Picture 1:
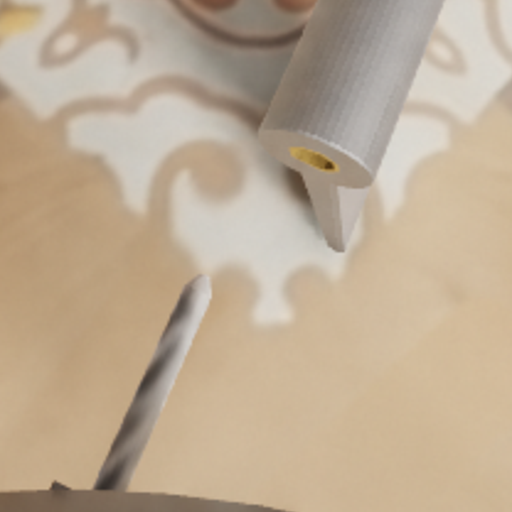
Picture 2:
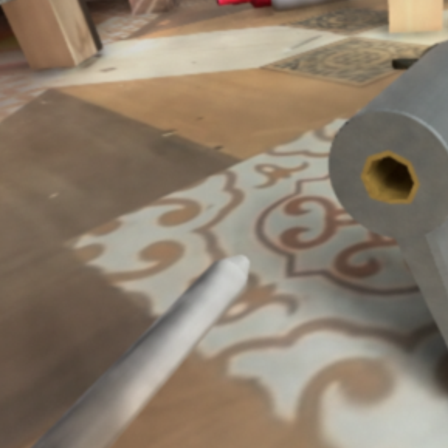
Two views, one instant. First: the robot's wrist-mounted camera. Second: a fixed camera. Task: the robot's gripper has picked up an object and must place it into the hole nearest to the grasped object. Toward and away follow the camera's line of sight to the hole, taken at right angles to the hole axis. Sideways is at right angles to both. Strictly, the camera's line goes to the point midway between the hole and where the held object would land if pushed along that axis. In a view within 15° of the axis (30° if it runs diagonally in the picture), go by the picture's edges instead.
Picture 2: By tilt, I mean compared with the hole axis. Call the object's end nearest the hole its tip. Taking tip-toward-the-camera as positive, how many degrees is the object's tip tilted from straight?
2 degrees
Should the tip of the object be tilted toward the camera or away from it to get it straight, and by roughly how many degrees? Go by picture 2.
Away from the camera, 2°
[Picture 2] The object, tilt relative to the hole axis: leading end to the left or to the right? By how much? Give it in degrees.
Left, 2°
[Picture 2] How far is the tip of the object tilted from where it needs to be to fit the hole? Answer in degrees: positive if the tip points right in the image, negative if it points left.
-2°
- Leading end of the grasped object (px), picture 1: (204, 275)
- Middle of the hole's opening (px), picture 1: (314, 159)
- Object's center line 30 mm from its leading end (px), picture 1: (131, 440)
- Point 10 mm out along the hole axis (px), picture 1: (294, 206)
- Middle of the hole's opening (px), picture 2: (389, 180)
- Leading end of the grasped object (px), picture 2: (243, 260)
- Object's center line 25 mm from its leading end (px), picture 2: (108, 408)
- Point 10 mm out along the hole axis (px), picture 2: (366, 209)
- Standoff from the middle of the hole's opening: 0.0288 m
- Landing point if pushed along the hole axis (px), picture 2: (335, 169)
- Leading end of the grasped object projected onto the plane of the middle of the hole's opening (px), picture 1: (267, 135)
